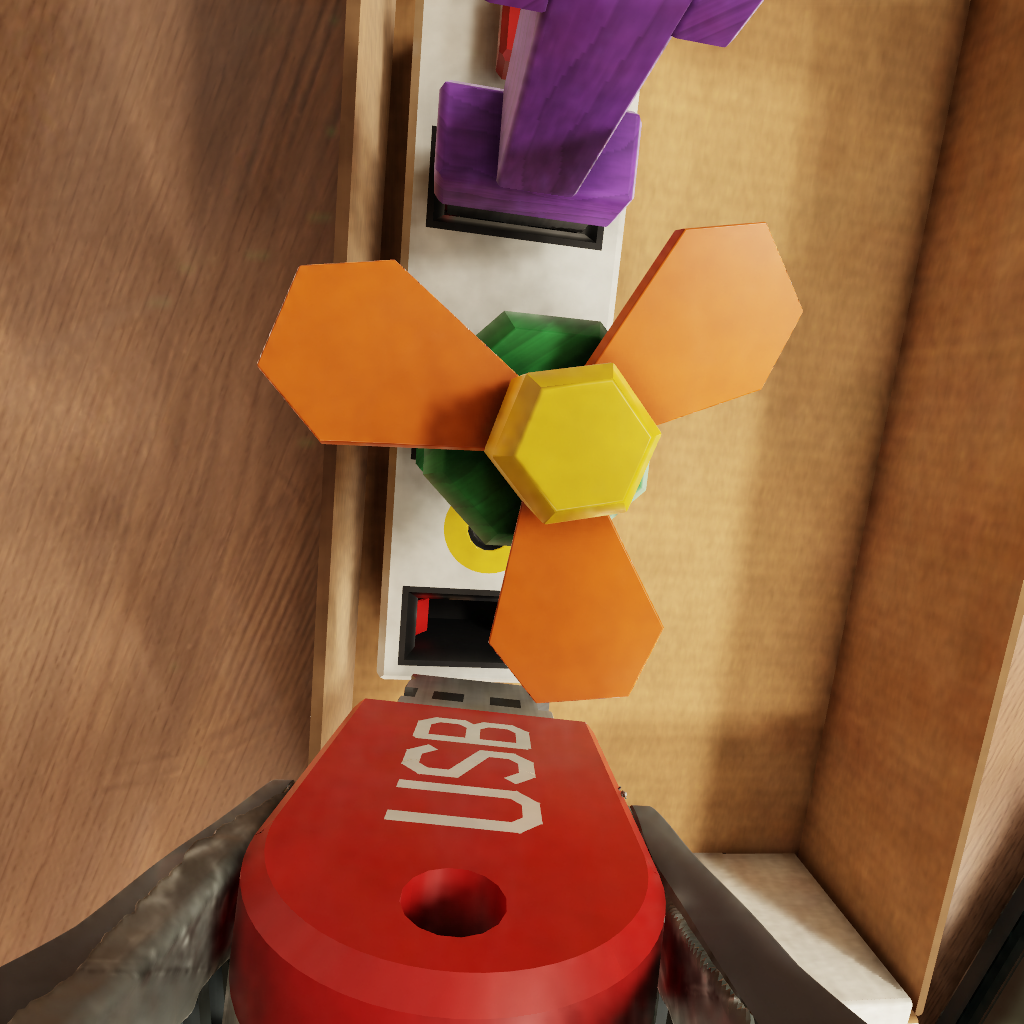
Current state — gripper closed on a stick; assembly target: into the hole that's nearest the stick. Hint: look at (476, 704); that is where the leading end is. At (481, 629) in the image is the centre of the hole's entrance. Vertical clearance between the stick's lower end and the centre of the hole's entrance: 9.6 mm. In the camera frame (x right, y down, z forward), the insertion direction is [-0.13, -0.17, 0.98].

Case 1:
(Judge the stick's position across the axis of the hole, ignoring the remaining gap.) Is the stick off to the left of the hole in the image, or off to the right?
It's off to the left.

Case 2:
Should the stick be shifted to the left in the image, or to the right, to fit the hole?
It should be shifted to the right.

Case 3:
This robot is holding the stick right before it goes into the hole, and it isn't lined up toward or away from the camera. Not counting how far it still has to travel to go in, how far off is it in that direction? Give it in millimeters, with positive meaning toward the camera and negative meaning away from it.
-15.9 mm

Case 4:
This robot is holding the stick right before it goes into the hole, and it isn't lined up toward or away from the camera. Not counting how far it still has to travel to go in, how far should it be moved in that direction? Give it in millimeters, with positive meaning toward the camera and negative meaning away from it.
+15.9 mm

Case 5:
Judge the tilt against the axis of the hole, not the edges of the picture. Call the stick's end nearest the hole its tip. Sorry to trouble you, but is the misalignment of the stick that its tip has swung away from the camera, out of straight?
Yes

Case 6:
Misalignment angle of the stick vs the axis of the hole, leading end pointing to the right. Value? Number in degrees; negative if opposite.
+4.1

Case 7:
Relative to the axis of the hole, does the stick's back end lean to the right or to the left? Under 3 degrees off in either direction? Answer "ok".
left

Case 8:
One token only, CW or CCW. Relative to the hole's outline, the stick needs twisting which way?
CCW

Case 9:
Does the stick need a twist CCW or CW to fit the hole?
It needs a 2.0° twist CCW.

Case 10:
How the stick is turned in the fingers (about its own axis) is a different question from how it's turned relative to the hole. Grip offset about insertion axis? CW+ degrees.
+1.7°

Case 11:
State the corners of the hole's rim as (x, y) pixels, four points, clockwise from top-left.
(409, 593), (556, 600), (549, 663), (405, 658)

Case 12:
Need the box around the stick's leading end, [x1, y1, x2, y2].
[408, 672, 543, 735]

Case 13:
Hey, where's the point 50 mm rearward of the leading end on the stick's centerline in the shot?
(466, 791)

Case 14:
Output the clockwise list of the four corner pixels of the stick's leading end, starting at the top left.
(414, 672), (543, 686), (538, 735), (408, 721)

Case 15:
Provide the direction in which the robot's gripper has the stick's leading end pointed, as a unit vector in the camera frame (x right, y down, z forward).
[-0.03, 0.02, 1.00]

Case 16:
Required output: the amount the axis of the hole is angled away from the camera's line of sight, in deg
21.7 degrees

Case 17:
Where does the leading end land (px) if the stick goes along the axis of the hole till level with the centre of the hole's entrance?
(473, 686)

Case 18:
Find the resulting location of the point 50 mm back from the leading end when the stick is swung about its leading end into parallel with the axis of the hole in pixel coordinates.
(496, 844)

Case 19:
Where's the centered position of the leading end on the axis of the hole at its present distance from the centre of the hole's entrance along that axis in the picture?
(484, 643)
